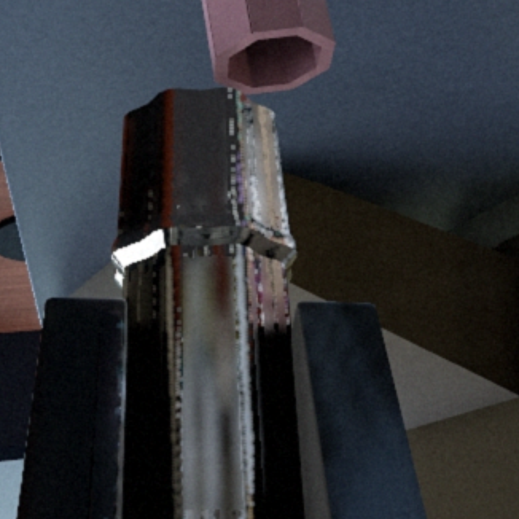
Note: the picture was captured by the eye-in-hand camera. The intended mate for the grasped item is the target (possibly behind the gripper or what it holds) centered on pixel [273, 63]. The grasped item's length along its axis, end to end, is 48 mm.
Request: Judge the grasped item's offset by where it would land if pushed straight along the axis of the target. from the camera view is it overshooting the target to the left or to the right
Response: to the left

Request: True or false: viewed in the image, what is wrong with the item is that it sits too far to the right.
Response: False

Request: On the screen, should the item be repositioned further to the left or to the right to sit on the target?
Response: It should be repositioned further to the right.

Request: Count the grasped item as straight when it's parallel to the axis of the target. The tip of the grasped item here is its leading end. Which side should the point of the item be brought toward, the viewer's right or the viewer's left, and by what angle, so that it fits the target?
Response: The viewer's left, 5.1°

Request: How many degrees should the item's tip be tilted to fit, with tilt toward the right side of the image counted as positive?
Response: -5.1°

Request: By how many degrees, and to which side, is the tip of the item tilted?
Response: 5.1° to the right

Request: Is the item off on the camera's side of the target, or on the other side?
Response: the other side

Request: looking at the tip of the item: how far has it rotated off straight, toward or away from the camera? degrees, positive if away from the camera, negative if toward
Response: +7.3°

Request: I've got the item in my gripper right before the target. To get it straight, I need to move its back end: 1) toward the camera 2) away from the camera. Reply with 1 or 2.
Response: 2
